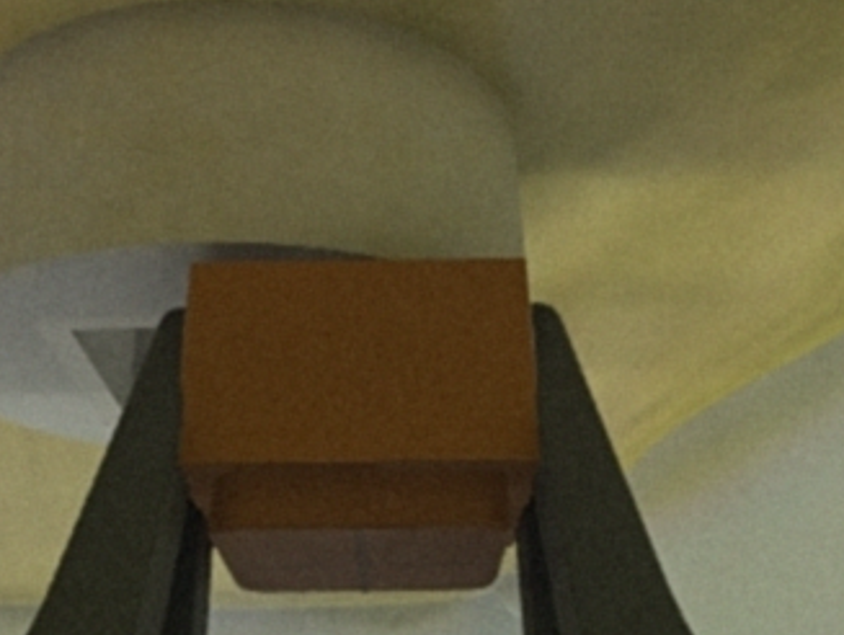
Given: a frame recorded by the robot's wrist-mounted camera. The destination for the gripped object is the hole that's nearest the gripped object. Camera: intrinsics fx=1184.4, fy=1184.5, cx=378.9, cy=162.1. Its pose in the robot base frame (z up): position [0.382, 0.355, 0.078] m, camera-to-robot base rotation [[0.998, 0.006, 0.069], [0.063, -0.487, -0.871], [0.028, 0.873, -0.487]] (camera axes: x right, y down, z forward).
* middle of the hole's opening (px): (234,374)
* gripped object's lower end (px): (362,327)
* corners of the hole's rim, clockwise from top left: (69,330), (365,321), (370,410), (127,418)
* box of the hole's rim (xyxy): [69, 321, 370, 418]
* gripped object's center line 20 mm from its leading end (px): (362,519)
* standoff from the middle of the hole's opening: 3 mm
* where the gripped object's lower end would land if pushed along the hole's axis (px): (362,302)
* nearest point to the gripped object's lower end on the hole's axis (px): (234,396)

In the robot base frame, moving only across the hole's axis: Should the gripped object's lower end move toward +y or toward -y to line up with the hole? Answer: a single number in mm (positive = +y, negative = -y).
-23

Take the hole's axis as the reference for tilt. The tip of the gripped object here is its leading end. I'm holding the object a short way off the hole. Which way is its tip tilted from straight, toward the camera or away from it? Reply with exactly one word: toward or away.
away

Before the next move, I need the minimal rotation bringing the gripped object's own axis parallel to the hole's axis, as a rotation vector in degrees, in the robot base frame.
[2, 1, 0]

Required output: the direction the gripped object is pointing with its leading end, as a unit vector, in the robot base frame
[0.02, -0.03, -1.00]

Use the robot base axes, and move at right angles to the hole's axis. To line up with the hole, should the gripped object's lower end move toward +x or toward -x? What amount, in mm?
-x, 14 mm

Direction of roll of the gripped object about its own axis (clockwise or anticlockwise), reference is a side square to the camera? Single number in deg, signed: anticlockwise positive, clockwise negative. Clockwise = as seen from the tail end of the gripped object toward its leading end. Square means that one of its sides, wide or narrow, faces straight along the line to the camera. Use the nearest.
2

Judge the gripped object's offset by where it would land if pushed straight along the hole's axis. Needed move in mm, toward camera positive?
-23 mm

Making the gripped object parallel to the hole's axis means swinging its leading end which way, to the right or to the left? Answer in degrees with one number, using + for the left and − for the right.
1
